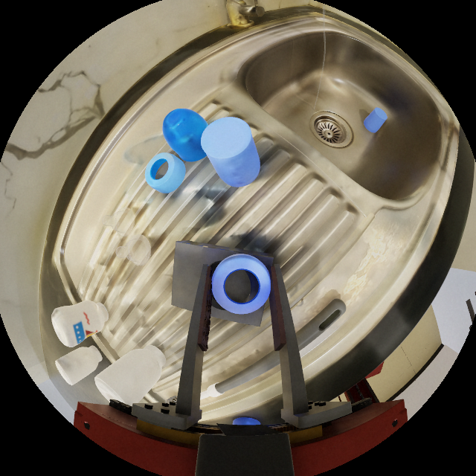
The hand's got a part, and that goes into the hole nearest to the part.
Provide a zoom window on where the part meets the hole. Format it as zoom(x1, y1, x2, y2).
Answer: zoom(150, 210, 300, 360)
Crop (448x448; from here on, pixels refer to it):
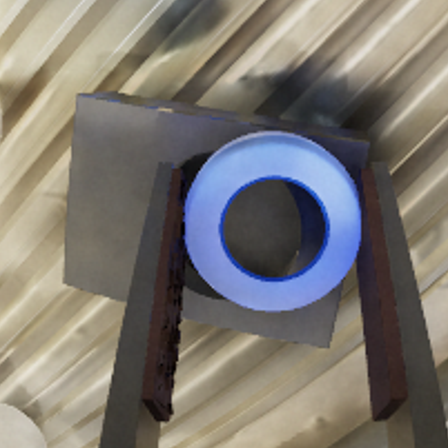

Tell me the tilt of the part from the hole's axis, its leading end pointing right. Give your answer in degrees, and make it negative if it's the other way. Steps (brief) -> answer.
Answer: Leading end at (271, 214)
20 mm back along its center line: (274, 229)
If it were straight, that would be at (258, 236)
The difference has a component of 15.8 px right
At about 4.41 px/mm, that's 15.8 / 4.41 = 3.6 mm
Its tail end leans asin(3.6 / 20) = 10° that way, so its leading end points left
So: -10

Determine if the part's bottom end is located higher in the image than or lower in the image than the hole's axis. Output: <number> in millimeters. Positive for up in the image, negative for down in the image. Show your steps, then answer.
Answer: Leading end at (271, 214), hole at (222, 229)
Gap along the axis ≈ 7.3 mm
Pushed straight in, it lands at (275, 208)
Its miss has a component of 23.5 px up in the image
Scale that way ≈ 3.4 px/mm
Offset = 23.5 / 3.4 = 6.9 mm
So: +6.9

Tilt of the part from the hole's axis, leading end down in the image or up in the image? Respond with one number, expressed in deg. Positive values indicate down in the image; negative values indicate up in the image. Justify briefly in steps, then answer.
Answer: Leading end at (271, 214)
20 mm back along its center line: (274, 229)
If it were straight, that would be at (258, 236)
The difference has a component of 7.8 px up in the image
At about 4.19 px/mm, that's 7.8 / 4.19 = 1.9 mm
Its tail end leans asin(1.9 / 20) = 5° that way, so its leading end points down in the image
So: +5
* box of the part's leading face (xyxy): [187, 131, 354, 293]
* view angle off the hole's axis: 22 degrees
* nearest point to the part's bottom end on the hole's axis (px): (215, 236)
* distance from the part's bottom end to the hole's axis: 16.8 mm
